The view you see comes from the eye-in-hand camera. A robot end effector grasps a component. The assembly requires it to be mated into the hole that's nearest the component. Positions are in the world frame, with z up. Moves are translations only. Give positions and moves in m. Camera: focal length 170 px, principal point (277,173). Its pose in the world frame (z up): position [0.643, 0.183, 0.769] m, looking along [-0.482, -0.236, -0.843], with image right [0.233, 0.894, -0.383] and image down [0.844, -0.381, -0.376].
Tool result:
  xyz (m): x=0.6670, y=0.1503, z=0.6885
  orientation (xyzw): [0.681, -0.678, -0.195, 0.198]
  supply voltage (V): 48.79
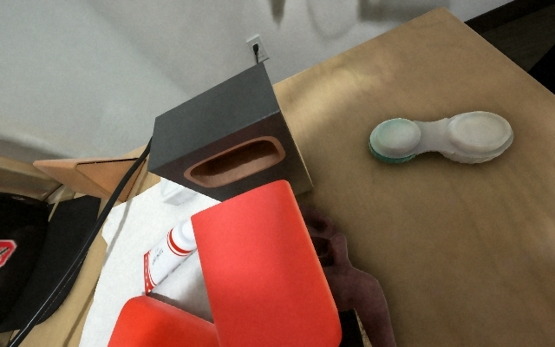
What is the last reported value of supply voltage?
48.79 V
